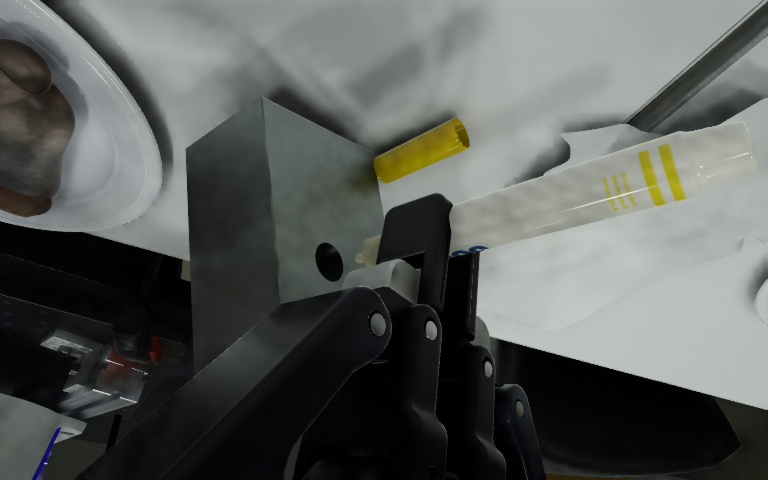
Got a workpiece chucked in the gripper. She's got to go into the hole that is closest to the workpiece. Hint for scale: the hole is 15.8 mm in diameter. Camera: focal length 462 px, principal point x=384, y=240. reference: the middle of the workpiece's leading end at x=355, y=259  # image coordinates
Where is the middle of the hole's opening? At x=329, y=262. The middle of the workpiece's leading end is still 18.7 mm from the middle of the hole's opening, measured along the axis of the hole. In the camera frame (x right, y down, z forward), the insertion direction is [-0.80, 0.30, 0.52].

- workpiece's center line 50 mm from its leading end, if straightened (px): x=485, y=211
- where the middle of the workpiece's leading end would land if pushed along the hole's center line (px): x=317, y=273
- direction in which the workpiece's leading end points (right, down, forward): [-0.77, 0.24, 0.59]
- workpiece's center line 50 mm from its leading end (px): x=483, y=222
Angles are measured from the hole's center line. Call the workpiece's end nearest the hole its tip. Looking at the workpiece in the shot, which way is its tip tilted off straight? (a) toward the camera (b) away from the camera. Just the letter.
b
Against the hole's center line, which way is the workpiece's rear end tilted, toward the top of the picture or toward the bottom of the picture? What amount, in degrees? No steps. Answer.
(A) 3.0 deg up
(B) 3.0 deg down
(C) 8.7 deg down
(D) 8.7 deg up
B
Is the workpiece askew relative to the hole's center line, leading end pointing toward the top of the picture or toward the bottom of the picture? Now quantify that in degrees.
up, 3.0 deg
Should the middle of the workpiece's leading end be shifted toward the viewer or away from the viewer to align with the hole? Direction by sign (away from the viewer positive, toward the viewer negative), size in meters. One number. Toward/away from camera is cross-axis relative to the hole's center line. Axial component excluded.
0.0092
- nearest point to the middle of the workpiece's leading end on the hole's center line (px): x=367, y=247
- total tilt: 5.5 deg
